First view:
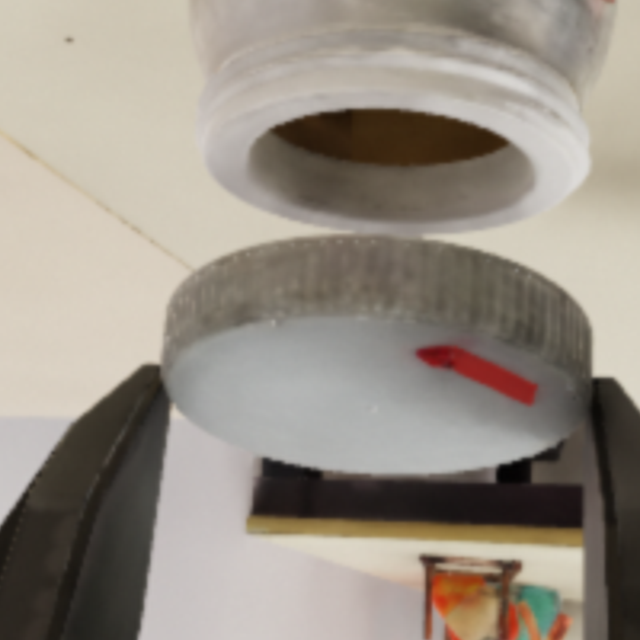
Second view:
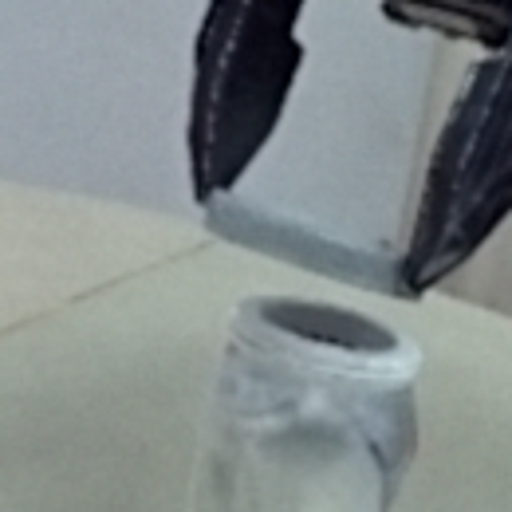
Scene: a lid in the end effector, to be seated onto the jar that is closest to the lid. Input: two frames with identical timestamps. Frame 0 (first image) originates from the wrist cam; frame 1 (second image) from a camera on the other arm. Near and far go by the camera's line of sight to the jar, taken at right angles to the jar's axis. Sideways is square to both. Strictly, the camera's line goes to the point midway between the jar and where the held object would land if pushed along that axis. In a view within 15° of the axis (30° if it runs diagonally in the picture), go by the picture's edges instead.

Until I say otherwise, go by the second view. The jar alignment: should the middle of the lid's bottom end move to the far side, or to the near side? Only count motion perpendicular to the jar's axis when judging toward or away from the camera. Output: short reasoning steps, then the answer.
The second view: leading end at [312, 262], jar at [328, 324]
The first view: leading end at [376, 335], jar at [387, 175]
Let g be the gap along the axis, d the offset away from the second view's camera, and s the offset to the right in the second view
s ≈ -6.1 mm
In the second view it looks 13.0 mm out along the axis: 0.96 g + 0.27 d = 13.0
In the first view it looks 19.2 mm out along the axis: 0.93 g - 0.31 d - 0.2 s = 19.2
Solving: g = 16.2 mm, d = -9.4 mm
Final answer: far side
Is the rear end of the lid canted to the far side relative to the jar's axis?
yes
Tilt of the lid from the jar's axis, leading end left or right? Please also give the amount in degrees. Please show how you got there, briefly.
Leading end at [312, 262]
10 mm back along its center line: [324, 221]
If it were straight, that would be at [320, 221]
The difference has a component of 4.7 px right
At about 4.65 px/mm, that's 4.7 / 4.65 = 1.0 mm
Its rear end leans asin(1.0 / 10) = 6° that way, so its leading end points left
Final answer: left, 6°
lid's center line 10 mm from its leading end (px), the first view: [372, 413]
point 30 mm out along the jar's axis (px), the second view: [351, 204]
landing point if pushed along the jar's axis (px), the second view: [300, 328]
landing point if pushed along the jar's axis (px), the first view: [385, 209]
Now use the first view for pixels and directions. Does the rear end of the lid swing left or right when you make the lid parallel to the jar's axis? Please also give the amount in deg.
0°
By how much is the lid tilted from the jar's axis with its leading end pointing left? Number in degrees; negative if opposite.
0
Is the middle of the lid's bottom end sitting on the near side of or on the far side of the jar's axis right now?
far side
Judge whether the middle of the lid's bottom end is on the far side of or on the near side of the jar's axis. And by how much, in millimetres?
far side, 11.4 mm
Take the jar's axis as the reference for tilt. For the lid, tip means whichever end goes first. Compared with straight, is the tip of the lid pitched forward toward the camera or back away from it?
The tip is pitched back away from the camera.
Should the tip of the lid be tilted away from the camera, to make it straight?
No
